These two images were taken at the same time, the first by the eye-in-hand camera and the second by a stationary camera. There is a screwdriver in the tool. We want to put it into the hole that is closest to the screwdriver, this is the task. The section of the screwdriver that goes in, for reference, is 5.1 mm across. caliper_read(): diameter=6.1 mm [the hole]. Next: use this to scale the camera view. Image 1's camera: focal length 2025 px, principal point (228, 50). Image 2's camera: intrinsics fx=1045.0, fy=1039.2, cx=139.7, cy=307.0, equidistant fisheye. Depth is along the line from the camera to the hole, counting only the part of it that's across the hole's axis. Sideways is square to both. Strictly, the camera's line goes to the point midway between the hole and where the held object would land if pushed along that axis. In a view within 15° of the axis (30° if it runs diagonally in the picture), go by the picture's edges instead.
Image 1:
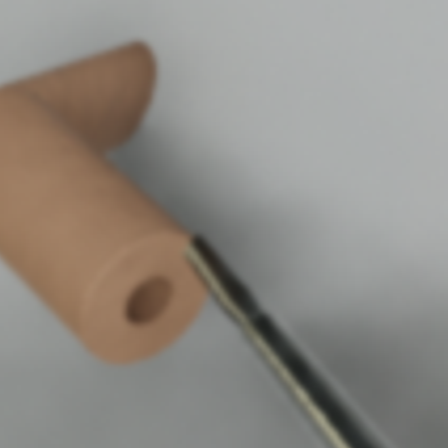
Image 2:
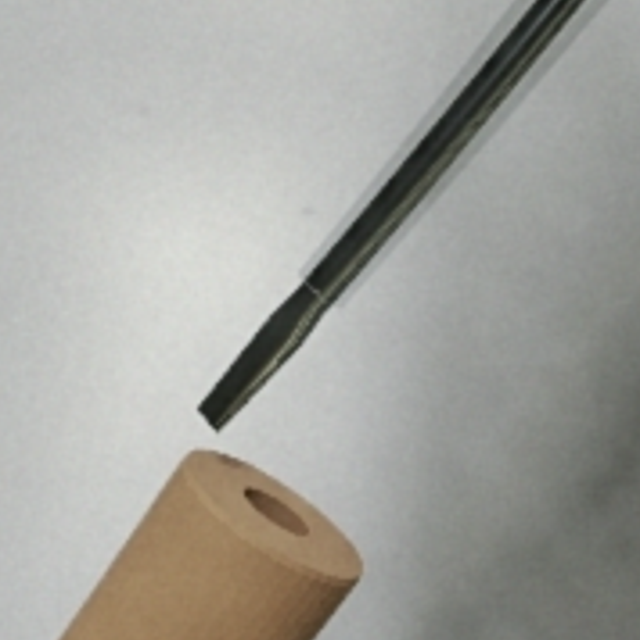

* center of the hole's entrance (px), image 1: (148, 300)
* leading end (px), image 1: (190, 243)
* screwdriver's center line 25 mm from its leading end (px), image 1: (319, 402)
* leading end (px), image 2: (207, 420)
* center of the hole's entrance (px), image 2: (276, 511)
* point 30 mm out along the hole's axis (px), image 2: (496, 183)
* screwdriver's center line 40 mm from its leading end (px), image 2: (539, 24)
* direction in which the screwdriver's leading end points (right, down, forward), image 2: [-0.61, 0.75, 0.24]
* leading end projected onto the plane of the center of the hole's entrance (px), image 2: (190, 445)
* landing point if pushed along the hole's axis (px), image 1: (177, 231)
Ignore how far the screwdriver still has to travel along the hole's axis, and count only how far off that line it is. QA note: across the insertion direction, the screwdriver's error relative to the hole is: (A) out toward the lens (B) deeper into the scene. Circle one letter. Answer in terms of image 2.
B
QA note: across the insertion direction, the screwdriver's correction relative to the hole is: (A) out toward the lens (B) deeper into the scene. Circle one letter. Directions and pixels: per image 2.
A
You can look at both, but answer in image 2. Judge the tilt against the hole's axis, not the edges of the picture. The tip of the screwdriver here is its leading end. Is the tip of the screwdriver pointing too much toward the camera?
No
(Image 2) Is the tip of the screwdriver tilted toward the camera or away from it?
away
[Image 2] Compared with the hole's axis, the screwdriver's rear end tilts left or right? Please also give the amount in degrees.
right, 7 degrees
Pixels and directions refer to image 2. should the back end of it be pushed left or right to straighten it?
left
